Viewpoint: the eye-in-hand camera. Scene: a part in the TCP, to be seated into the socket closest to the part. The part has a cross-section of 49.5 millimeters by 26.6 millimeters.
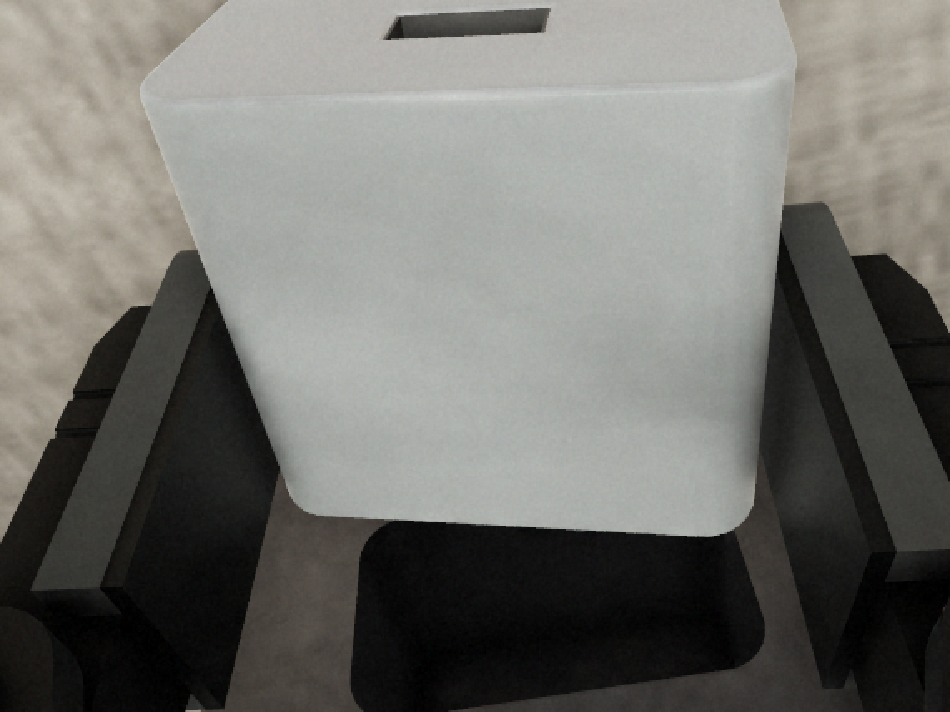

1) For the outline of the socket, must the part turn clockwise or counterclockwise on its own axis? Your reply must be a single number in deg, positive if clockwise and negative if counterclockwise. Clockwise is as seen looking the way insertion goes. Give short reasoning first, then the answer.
Across its leading end, its midline runs from (474, 516) to (586, 522)
Matched to the socket, that would run from (473, 526) to (586, 513)
So it's rolled about 12° clockwise
Final answer: -12
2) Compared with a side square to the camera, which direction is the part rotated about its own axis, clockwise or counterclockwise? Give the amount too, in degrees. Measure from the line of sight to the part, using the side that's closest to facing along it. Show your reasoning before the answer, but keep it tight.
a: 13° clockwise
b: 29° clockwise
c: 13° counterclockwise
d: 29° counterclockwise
Across its leading end, its midline runs from (474, 516) to (586, 522)
Square to the camera, that would run from (473, 527) to (586, 512)
So it's rolled about 13° clockwise
Final answer: a
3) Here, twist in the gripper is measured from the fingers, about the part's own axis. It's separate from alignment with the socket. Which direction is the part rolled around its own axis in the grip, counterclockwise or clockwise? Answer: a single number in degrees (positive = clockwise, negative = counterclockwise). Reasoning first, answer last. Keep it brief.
Across its leading end, its midline runs from (474, 516) to (586, 522)
Square in the fingers, that would run from (473, 522) to (586, 517)
So it's rolled about 7° clockwise
Final answer: 7
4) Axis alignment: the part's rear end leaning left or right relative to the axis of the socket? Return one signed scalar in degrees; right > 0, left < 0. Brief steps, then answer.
Leading end at (529, 519)
50 mm back along its center line: (483, 177)
If it were straight, that would be at (451, 182)
The difference has a component of 32.1 px right
At about 10.93 px/mm, that's 32.1 / 10.93 = 2.9 mm
Its rear end leans asin(2.9 / 50) = 3° that way, so its leading end points left
Final answer: 3
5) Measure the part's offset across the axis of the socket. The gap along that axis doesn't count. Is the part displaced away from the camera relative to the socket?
Yes
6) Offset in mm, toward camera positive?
-2.0 mm
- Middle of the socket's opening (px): (547, 586)
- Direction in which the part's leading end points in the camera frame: [0.10, 0.82, 0.57]
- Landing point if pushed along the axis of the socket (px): (542, 573)
